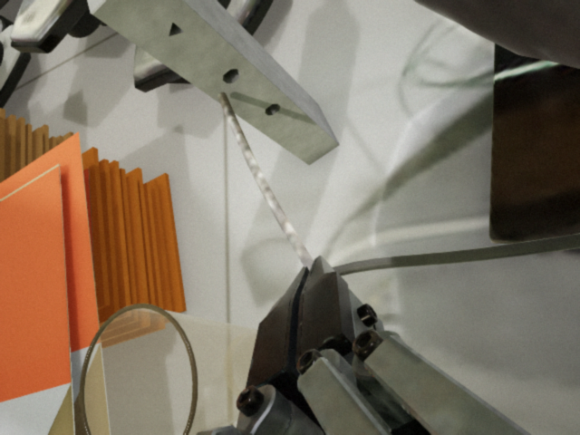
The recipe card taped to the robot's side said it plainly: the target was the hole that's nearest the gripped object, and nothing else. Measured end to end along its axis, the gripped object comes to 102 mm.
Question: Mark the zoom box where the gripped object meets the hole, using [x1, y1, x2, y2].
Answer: [180, 60, 280, 160]
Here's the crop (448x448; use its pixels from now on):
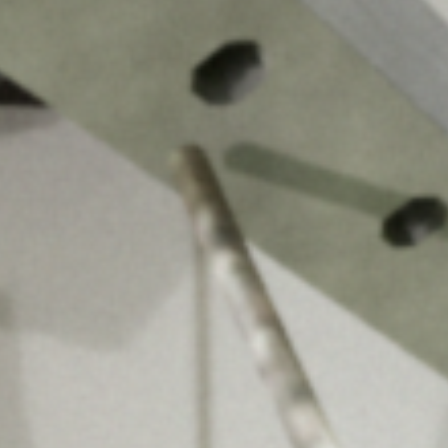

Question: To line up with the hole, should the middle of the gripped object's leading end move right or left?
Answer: right

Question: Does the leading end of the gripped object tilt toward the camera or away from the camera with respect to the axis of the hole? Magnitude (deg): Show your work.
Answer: If it were straight, the gripped object would be seen about 47° from end-on
It's seen about 45° from end-on
Its tail end leans 47 - 45 = 2° toward the camera, so its leading end points away from the camera
So: away, 2°

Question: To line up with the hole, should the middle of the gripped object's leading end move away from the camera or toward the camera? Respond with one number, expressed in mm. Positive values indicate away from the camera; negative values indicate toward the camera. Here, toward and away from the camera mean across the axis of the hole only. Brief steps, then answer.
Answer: Leading end at (185, 157), hole at (231, 73)
Gap along the axis ≈ 3.0 mm
Pushed straight in, it lands at (175, 135)
Its miss has a component of 36.1 px away from the camera
Scale that way ≈ 7.73 px/mm
Offset = 36.1 / 7.73 = 4.7 mm
So: -4.7

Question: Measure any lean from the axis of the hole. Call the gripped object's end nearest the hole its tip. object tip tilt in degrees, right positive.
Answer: -5

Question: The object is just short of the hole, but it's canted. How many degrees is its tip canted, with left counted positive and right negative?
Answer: +5°

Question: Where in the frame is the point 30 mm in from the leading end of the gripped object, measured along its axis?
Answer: (308, 381)

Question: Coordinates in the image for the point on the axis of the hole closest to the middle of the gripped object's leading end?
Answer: (241, 96)

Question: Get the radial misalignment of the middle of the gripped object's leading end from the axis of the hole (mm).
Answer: 8.5 mm
